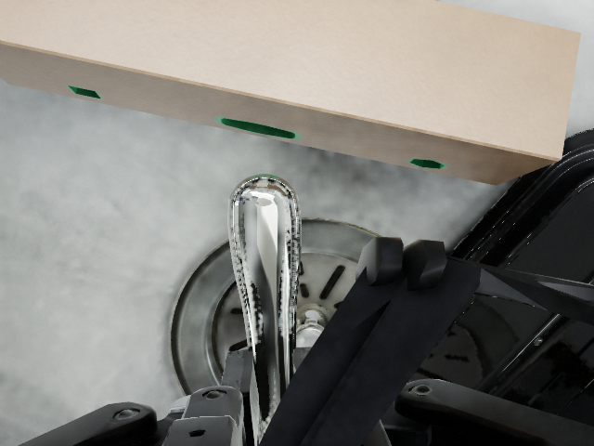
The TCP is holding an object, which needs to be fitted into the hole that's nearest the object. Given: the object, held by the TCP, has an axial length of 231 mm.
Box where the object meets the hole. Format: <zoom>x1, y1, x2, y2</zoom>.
<zoom>140, 90, 480, 430</zoom>
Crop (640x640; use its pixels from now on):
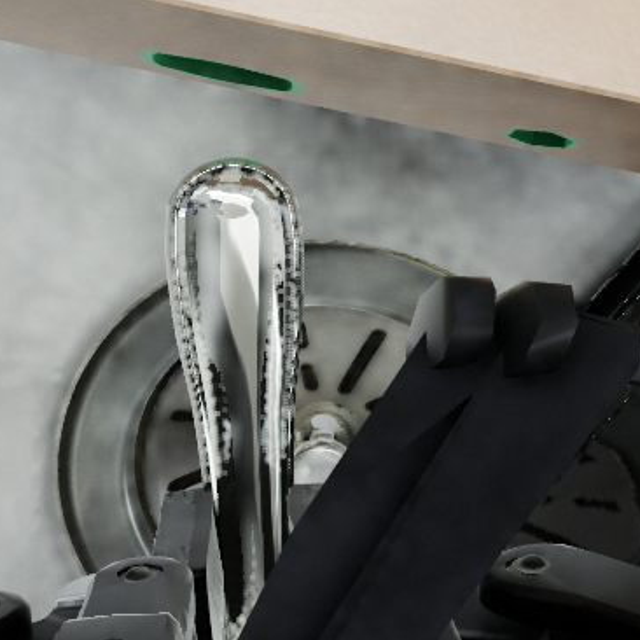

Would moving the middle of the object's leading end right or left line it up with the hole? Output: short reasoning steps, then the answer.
Leading end at [229, 156], hole at [222, 72]
Gap along the axis ≈ 13.0 mm
Pushed straight in, it lands at [246, 73]
Its miss has a component of 23.6 px right
Scale that way ≈ 6.61 px/mm
Offset = 23.6 / 6.61 = 3.6 mm
Answer: left

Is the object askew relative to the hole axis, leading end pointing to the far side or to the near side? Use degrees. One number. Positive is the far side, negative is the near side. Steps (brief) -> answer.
If it were straight, the object would be seen about 80° from end-on
It's seen about 90° from end-on
Its rear end leans 90 - 80 = 10° to the far side, so its leading end points to the near side
Answer: -10

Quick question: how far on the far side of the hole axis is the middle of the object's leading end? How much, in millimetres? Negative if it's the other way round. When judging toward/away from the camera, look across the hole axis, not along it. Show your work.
Leading end at [229, 156], hole at [222, 72]
Gap along the axis ≈ 13.0 mm
Pushed straight in, it lands at [246, 73]
Its miss has a component of 4.4 px to the near side
Scale that way ≈ 1.59 px/mm
Offset = 4.4 / 1.59 = 2.8 mm
Answer: -2.8
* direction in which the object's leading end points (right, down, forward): [-0.05, -1.00, -0.08]
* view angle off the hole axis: 76°
